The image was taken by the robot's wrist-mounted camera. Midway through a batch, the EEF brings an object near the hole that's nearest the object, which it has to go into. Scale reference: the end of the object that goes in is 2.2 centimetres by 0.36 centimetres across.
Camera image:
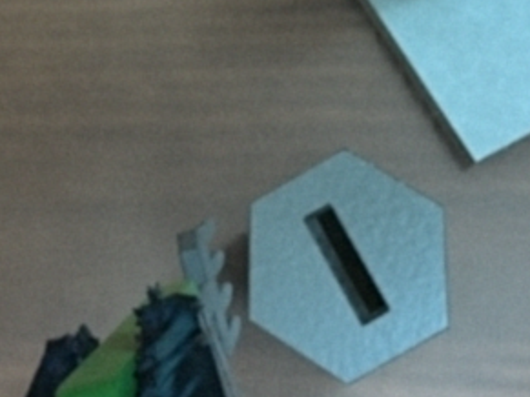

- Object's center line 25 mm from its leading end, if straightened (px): (189, 281)
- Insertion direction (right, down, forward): [0.21, 0.25, 0.95]
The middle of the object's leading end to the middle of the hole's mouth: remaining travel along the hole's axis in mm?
Can't tell exactly from nearly end-on: probably 7 to 32 mm. A side view would settle it.
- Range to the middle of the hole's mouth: 23.5 cm
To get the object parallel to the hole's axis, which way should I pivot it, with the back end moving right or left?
Left
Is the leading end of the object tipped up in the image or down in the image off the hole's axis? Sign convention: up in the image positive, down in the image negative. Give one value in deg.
4
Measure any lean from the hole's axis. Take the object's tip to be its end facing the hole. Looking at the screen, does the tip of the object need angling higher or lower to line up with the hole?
Lower
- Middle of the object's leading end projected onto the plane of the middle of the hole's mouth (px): (244, 263)
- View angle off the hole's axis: 6°
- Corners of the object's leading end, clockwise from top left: (196, 222), (214, 217), (241, 323), (223, 327)
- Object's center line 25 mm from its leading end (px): (205, 292)
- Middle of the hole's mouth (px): (345, 263)
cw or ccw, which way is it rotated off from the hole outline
cw
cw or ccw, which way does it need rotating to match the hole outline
ccw
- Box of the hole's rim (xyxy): [301, 201, 391, 327]
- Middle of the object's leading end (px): (218, 272)
